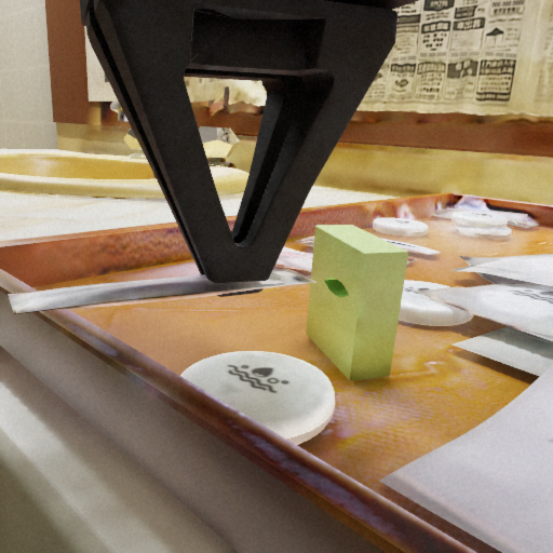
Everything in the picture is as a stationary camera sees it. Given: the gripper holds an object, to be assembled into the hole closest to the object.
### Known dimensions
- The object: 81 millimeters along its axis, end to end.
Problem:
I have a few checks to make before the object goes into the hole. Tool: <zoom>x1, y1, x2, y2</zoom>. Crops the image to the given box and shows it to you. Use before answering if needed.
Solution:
<zoom>60, 50, 370, 360</zoom>
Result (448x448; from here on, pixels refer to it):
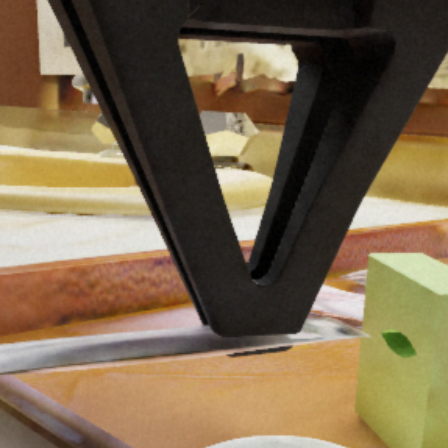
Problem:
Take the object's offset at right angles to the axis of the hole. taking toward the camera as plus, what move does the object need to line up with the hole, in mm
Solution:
-3.0 mm
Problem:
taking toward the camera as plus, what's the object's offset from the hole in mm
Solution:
+3.0 mm
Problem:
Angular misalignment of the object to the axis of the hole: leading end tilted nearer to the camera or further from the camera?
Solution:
Further
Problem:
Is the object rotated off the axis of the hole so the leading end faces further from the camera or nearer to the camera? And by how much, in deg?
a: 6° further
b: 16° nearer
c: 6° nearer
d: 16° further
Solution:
a
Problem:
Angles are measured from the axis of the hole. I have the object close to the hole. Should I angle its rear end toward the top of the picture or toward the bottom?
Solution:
Top
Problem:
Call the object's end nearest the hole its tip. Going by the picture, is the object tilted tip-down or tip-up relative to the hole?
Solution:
tip-up
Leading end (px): [351, 325]
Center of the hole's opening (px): [398, 343]
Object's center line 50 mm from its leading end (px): [114, 349]
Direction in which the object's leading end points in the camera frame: [0.90, -0.09, 0.44]
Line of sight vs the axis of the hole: 63°
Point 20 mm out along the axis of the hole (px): [314, 348]
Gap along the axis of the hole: 12.2 mm
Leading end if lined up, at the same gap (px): [347, 346]
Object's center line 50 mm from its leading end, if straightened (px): [109, 338]
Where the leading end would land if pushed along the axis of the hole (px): [403, 323]
